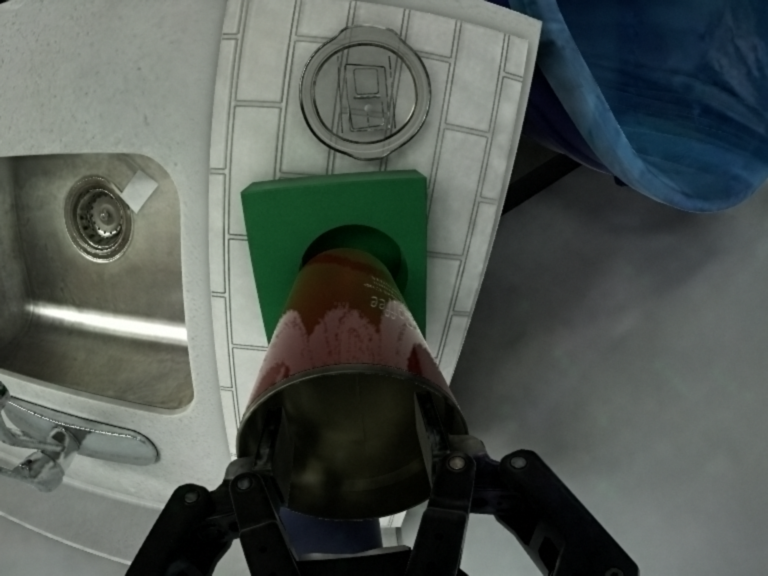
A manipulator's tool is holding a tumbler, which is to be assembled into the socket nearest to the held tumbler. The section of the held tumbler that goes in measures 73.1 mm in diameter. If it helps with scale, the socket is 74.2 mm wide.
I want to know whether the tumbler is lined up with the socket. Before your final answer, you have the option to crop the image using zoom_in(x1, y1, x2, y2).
zoom_in(170, 186, 560, 576)
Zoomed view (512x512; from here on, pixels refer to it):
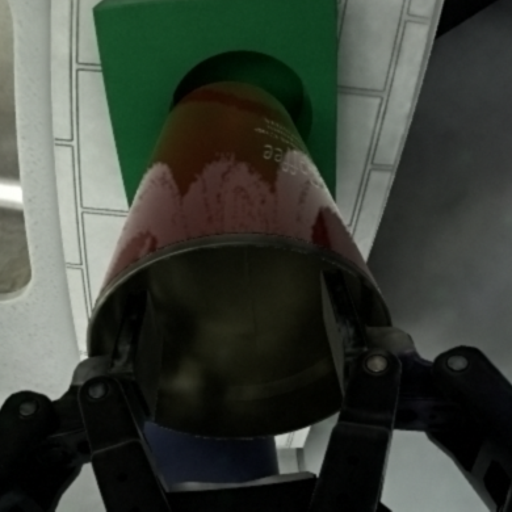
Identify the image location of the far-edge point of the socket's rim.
(245, 182)
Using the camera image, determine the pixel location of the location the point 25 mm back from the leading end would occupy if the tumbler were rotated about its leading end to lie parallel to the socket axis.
(230, 167)
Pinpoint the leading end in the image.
(228, 144)
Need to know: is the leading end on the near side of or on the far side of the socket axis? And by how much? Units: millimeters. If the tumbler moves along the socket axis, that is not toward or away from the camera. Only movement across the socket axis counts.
11.4 mm to the far side
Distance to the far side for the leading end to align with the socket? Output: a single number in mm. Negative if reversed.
-11.4
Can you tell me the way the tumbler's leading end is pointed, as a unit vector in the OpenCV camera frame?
[-0.11, -0.41, 0.90]
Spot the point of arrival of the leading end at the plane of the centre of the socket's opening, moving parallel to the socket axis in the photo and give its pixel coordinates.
(228, 141)
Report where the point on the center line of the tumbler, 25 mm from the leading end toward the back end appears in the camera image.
(229, 167)
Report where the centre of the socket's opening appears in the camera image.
(241, 120)
